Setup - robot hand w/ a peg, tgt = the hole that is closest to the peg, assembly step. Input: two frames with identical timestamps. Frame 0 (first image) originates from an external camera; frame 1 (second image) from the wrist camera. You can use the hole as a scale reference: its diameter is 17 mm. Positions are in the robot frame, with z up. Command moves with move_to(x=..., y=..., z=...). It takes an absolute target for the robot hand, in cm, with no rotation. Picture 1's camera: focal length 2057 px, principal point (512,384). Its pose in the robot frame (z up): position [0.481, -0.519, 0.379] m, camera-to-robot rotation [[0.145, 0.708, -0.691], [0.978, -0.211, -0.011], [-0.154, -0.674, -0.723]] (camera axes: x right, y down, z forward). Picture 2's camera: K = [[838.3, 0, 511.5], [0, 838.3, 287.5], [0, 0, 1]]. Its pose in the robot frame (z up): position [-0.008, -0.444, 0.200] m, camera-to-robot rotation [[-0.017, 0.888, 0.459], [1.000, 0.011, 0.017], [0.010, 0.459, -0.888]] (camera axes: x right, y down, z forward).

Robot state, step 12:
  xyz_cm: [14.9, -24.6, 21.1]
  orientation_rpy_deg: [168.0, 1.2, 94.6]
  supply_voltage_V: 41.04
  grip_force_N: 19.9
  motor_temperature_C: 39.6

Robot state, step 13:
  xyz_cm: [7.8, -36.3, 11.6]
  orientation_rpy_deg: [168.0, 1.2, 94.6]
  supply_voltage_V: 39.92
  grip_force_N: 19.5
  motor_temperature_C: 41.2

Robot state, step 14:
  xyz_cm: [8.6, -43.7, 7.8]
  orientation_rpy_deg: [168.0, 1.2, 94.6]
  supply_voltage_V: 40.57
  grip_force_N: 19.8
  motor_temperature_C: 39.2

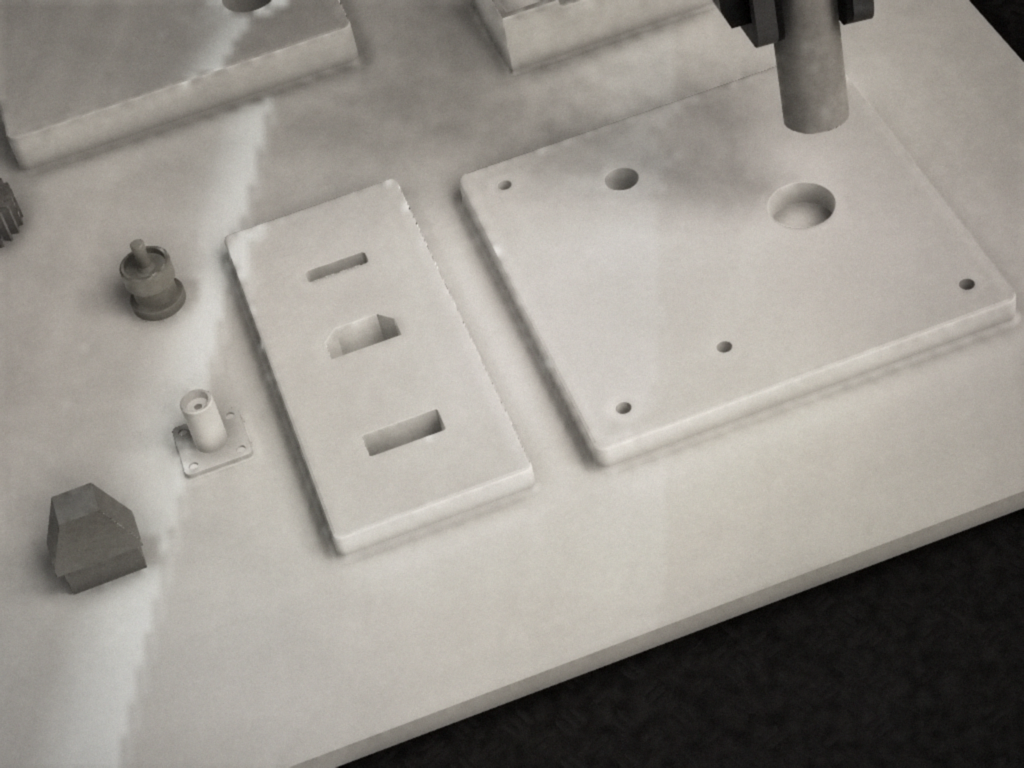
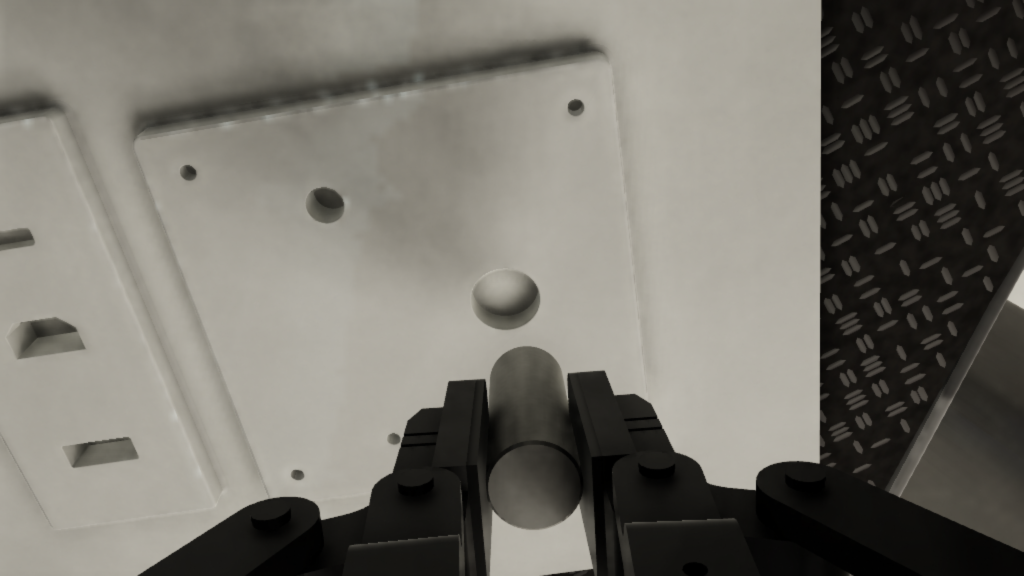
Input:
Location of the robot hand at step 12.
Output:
[14.9, -24.6, 21.1]
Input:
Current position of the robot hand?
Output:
[8.6, -43.7, 7.8]
